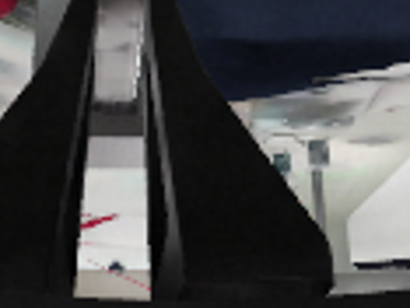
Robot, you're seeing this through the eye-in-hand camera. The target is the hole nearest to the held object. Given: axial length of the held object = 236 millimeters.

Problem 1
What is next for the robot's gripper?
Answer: Move the held object 2 mm towards the camera. Then guide it straight in.
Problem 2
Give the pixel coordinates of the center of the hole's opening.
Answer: x=115, y=108
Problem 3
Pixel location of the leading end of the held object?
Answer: x=115, y=98
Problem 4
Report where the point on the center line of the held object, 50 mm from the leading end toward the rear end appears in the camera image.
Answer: x=119, y=28
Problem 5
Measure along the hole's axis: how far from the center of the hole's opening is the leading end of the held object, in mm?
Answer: Hard to tell from this far: roughly 0 to 9 mm. A closer look would settle it.
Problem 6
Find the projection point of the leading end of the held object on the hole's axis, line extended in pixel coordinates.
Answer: x=115, y=104
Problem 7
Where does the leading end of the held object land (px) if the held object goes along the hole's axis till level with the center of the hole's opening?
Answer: x=115, y=101
